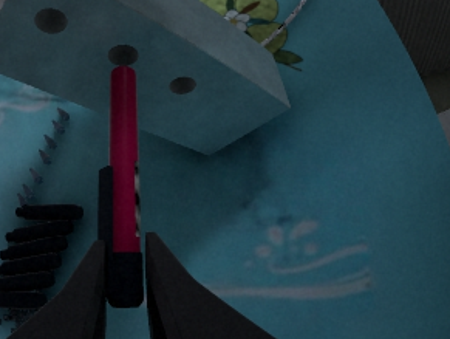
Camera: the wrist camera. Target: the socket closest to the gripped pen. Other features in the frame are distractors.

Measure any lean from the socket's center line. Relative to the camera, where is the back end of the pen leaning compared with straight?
Away from the camera
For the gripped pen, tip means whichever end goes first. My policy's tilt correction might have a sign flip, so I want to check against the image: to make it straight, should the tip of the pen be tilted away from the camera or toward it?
The tip should be tilted away from the camera.
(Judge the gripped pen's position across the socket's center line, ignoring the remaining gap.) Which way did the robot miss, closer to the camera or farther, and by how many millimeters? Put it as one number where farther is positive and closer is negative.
-4 mm
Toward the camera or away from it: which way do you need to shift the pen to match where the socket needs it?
Away
